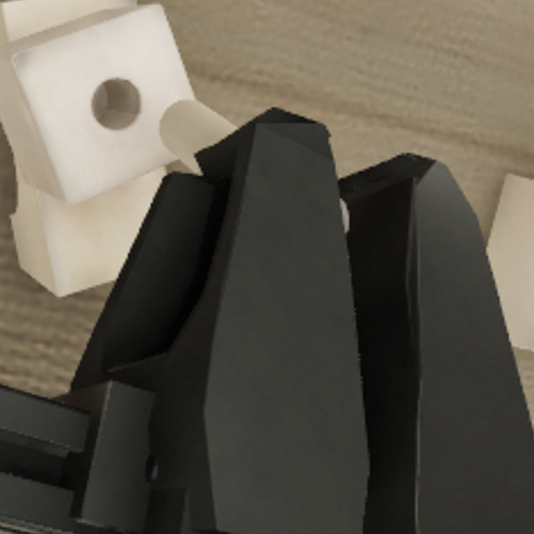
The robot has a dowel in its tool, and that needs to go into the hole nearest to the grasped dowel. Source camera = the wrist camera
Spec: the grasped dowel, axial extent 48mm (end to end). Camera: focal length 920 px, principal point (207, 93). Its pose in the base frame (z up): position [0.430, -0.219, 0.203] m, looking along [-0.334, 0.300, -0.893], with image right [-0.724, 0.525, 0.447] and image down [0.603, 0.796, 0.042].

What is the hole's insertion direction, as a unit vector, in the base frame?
[0.00, 0.00, -1.00]
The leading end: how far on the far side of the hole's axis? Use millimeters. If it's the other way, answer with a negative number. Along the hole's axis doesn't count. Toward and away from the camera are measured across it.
5
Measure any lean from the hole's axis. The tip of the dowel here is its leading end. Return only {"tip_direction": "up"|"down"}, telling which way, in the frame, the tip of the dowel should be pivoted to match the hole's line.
{"tip_direction": "down"}
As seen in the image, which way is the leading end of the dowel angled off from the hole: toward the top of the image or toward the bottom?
top
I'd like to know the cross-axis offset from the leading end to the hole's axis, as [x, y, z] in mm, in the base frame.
[1.8, -4.5, 0.0]
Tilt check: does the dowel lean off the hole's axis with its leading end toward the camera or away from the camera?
Away
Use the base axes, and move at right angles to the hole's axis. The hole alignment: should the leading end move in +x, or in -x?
+x
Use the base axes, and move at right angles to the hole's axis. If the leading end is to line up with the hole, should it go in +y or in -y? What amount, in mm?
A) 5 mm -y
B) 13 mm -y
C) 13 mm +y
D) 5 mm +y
A
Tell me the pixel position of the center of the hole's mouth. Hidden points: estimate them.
(117, 104)
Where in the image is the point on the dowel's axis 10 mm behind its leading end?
(205, 142)
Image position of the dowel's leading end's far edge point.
(210, 130)
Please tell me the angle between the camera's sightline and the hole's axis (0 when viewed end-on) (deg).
21°
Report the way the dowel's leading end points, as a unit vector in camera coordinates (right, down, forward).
[-0.34, -0.22, 0.91]
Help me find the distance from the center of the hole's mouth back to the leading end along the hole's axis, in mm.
20 mm
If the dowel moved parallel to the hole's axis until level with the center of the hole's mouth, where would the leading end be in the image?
(138, 118)
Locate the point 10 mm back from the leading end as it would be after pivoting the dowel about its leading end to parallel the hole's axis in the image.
(212, 130)
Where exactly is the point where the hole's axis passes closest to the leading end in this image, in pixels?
(161, 110)
